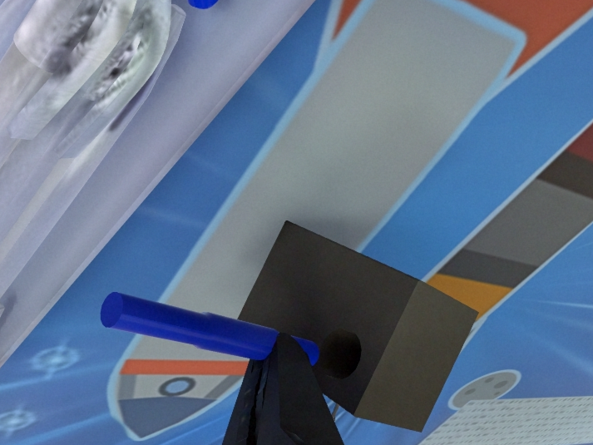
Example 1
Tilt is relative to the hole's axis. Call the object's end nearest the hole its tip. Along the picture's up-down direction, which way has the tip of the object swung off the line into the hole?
Upward
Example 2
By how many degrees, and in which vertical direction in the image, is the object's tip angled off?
3° up
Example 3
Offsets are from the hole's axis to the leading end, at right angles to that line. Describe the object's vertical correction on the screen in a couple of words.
Move it up
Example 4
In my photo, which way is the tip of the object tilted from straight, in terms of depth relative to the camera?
Away from the camera
